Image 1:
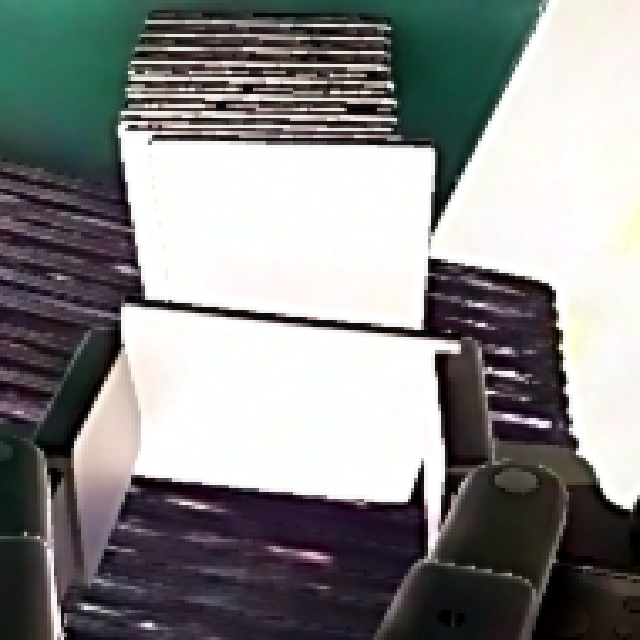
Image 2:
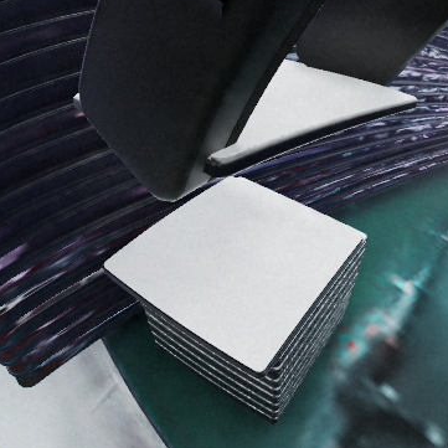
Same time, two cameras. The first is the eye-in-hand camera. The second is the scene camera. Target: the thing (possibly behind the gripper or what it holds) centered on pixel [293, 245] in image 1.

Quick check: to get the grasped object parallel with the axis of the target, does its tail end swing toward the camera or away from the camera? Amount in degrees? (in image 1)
toward, 3.7°
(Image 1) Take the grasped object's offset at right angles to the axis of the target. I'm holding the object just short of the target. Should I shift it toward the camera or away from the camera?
I should shift it toward the camera.
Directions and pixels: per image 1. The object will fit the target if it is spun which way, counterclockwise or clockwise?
counterclockwise
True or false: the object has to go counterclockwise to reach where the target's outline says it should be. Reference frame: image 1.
True.
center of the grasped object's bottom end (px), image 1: [279, 405]
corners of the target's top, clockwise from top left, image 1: [144, 139], [437, 146], [424, 336], [172, 327]
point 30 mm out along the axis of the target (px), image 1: [280, 375]
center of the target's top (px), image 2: [238, 247]
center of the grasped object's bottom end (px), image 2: [245, 93]
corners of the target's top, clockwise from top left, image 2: [98, 264], [230, 174], [366, 236], [262, 377]
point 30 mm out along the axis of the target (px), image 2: [247, 121]
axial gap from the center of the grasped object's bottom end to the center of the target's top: 35.2 mm
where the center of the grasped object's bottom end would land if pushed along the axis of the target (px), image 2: [233, 246]
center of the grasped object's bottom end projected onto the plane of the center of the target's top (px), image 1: [295, 249]
